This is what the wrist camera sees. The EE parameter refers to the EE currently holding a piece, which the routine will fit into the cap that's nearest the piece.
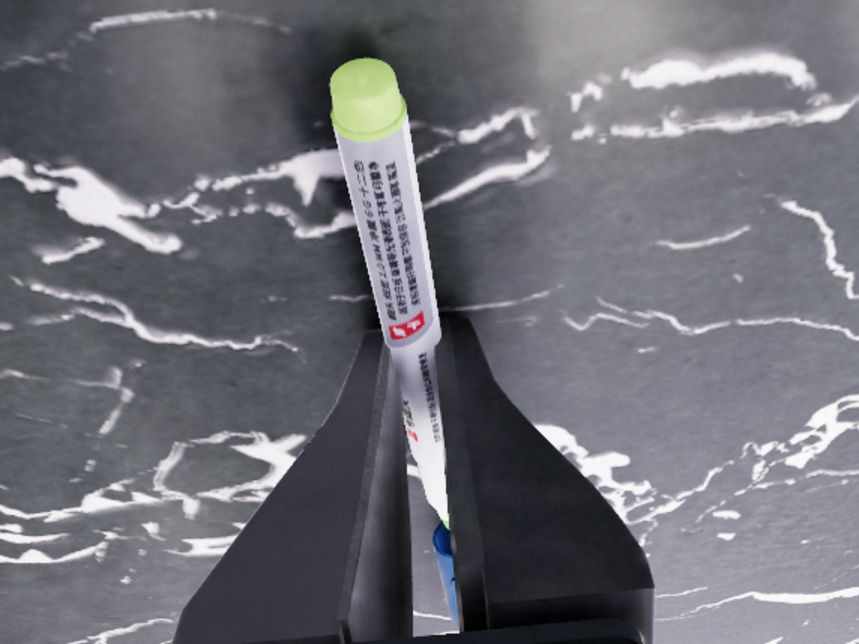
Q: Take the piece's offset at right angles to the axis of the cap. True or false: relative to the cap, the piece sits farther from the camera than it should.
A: True

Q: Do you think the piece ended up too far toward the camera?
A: No

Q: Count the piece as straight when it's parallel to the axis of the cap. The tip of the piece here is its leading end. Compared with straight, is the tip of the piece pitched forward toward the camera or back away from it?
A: The tip is pitched back away from the camera.

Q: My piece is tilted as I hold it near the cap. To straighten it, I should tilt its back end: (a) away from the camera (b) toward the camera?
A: a

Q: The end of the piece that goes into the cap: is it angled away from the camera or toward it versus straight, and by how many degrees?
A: Away from the camera, 2°
